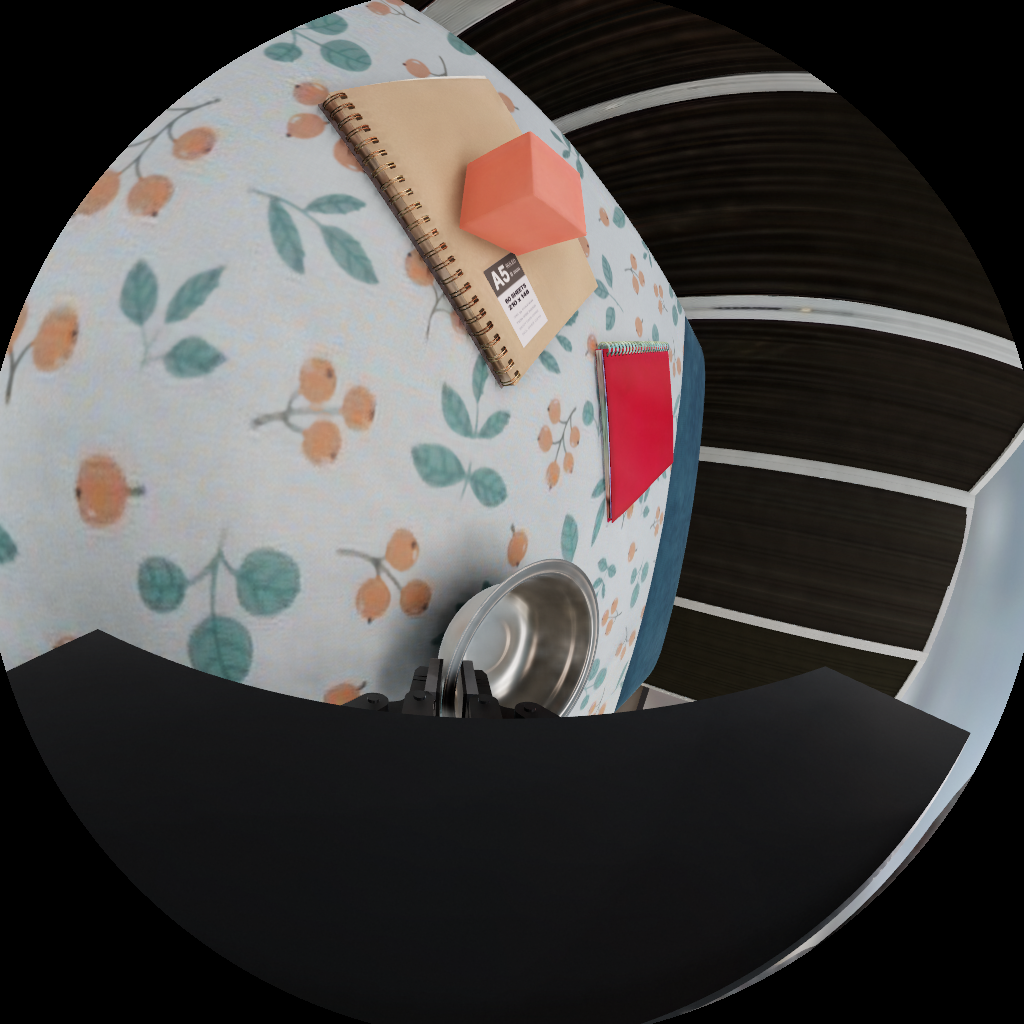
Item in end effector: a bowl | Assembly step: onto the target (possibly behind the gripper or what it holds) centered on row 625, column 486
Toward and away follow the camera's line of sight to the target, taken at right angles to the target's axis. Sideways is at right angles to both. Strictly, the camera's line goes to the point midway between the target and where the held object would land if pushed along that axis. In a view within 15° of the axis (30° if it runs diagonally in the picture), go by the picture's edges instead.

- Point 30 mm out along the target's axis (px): [521, 641]
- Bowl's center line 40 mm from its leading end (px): [530, 667]
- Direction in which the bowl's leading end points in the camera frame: [-0.71, -0.08, 0.70]
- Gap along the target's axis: 6.5 mm
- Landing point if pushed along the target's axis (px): [478, 642]
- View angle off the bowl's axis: 47.8 degrees
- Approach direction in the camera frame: [-0.76, -0.16, 0.63]

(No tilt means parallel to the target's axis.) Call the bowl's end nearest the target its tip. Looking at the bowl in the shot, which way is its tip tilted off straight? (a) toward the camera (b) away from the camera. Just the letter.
b
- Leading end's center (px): [485, 645]
